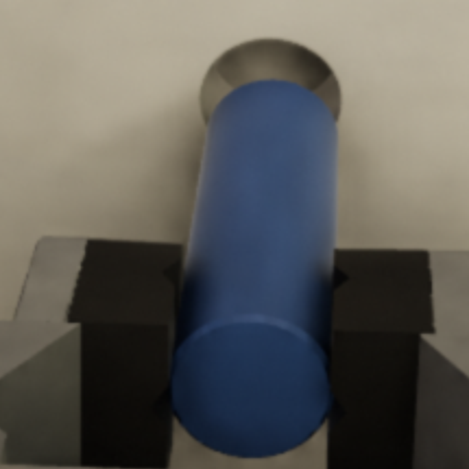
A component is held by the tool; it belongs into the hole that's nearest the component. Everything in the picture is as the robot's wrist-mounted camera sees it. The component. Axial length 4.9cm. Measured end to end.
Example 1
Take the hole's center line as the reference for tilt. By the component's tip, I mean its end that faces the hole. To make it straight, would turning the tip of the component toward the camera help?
Yes

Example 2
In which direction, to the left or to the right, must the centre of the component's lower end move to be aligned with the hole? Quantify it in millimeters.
Left, 0.6 mm

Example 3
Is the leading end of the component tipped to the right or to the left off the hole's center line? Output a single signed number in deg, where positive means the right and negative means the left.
0.5

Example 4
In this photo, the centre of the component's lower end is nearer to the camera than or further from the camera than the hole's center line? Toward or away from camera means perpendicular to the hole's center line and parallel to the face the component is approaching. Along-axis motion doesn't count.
Further

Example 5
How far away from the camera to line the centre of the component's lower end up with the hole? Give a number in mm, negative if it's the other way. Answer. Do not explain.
-2.7
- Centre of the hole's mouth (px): (270, 101)
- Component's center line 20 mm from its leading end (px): (264, 226)
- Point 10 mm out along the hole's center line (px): (266, 148)
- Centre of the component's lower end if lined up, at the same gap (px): (269, 118)
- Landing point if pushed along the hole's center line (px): (273, 121)
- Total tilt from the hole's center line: 4.9 deg
